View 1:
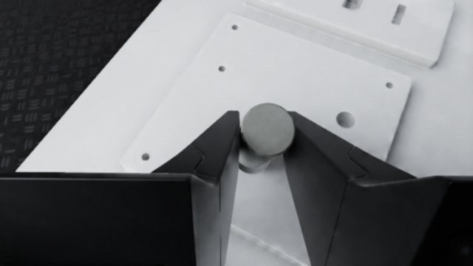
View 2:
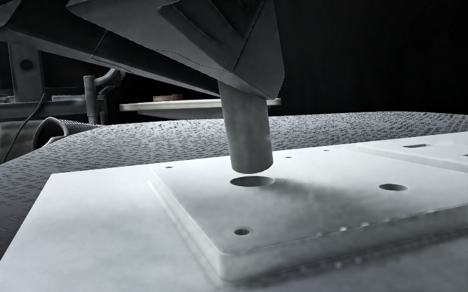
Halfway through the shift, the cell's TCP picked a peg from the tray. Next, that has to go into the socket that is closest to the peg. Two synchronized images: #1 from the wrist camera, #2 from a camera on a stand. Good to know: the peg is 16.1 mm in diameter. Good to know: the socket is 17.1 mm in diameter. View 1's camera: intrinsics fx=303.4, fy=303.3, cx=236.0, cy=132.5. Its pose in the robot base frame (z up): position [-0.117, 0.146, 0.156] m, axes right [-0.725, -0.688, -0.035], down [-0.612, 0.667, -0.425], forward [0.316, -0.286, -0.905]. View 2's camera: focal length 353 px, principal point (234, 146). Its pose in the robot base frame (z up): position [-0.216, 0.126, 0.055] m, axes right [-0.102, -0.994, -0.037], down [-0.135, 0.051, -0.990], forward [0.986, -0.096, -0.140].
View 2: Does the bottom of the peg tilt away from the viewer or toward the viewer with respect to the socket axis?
Away
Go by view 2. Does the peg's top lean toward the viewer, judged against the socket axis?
Yes
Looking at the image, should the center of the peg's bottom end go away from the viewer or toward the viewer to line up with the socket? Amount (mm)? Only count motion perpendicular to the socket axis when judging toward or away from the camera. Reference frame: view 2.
0.5 mm toward
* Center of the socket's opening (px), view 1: (252, 155)
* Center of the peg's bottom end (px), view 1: (252, 150)
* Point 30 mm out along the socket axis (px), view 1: (253, 127)
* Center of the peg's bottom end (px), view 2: (252, 164)
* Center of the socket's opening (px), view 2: (252, 180)
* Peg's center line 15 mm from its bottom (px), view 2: (247, 128)
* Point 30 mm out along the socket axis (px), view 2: (250, 102)
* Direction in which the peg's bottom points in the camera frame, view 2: [0.14, 0.91, 0.38]
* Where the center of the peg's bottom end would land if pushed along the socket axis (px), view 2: (253, 180)
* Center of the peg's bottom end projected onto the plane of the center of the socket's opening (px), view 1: (252, 154)
